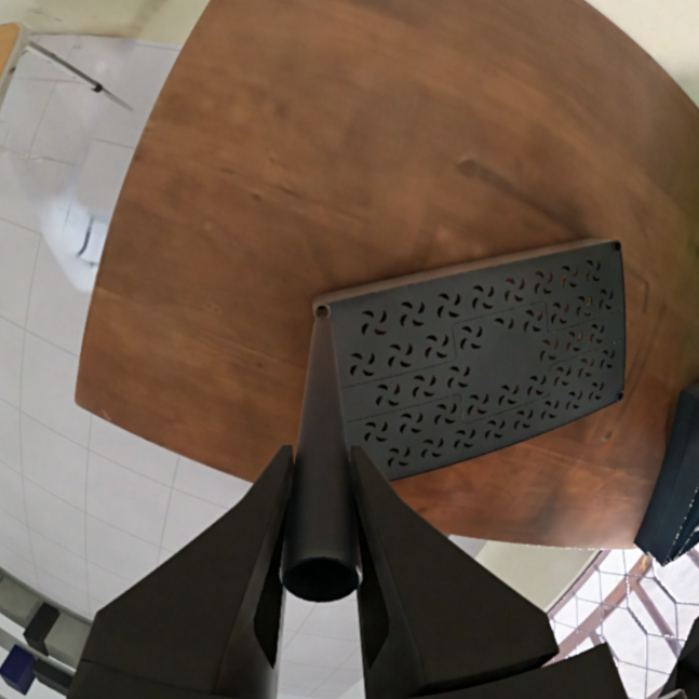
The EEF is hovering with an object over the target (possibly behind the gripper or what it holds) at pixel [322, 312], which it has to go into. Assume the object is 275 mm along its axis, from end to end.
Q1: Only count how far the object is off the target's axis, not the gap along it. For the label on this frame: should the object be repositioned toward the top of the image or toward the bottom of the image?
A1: Top
